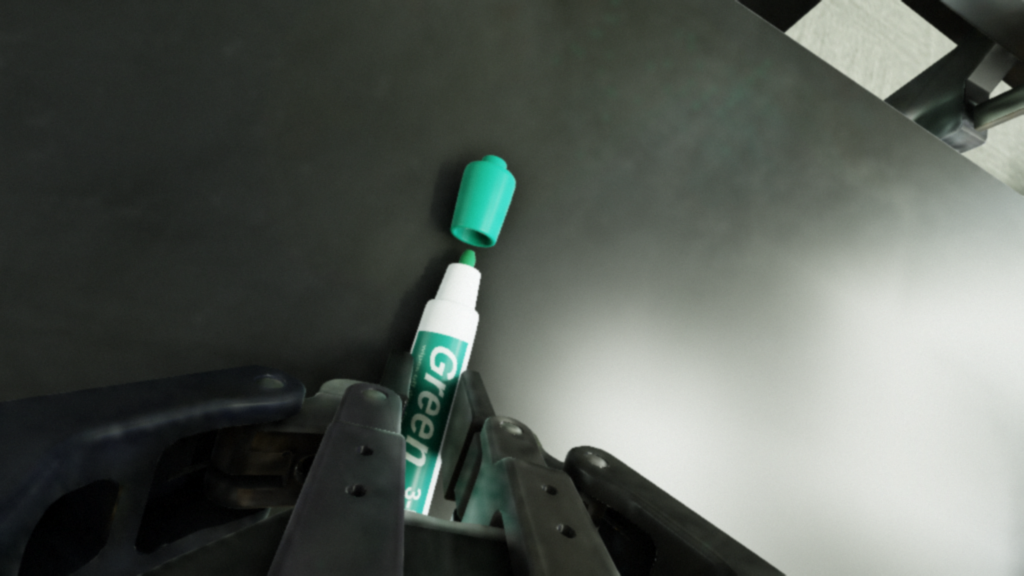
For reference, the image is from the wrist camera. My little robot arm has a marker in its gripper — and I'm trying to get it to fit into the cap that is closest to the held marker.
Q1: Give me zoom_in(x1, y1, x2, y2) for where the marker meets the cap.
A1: zoom_in(380, 190, 580, 390)
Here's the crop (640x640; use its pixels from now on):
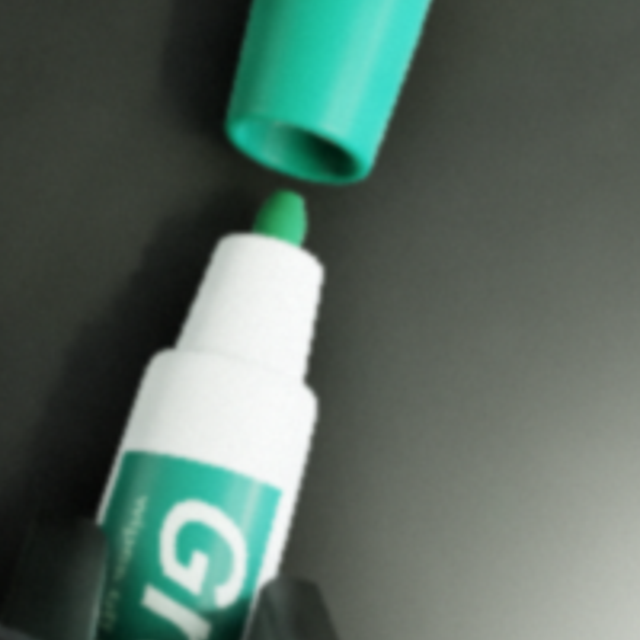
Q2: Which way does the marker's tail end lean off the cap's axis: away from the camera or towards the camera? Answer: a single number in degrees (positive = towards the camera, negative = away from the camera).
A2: 5
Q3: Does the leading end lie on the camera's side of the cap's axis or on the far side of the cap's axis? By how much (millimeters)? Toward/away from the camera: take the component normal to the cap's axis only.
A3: Far side, 2 mm
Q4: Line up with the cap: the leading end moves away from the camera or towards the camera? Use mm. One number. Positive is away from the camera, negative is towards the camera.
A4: -2
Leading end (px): (288, 195)
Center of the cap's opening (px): (297, 152)
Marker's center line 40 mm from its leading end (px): (181, 567)
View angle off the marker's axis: 67°
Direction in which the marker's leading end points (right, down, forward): [0.22, -0.91, 0.34]
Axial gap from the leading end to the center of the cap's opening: 4 mm
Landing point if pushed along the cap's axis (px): (299, 160)
